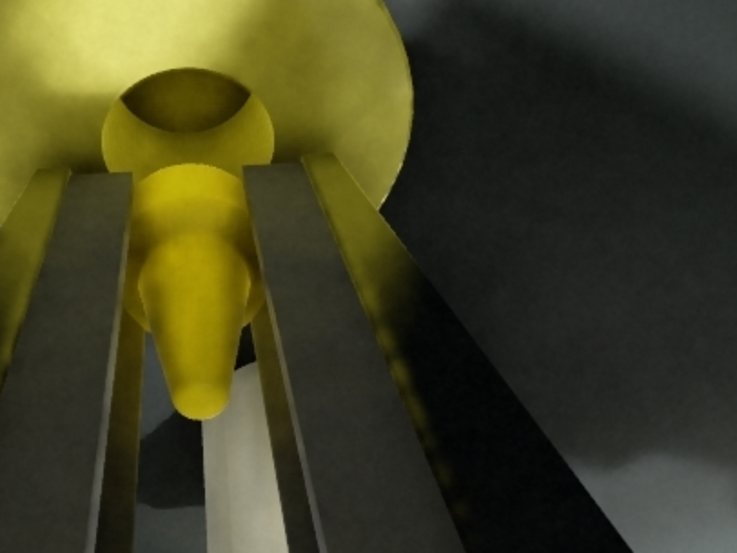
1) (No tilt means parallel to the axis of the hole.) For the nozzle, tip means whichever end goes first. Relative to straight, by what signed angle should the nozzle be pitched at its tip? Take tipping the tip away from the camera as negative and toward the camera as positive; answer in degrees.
+12.2°
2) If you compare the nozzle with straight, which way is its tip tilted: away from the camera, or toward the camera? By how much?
Away from the camera, 12.2 degrees
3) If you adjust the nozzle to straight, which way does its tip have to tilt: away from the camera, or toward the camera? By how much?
Toward the camera, 12.2 degrees
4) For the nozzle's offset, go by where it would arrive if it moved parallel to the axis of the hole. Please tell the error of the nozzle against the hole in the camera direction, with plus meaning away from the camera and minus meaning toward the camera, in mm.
+11.8 mm
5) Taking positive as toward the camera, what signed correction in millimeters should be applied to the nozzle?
+11.8 mm
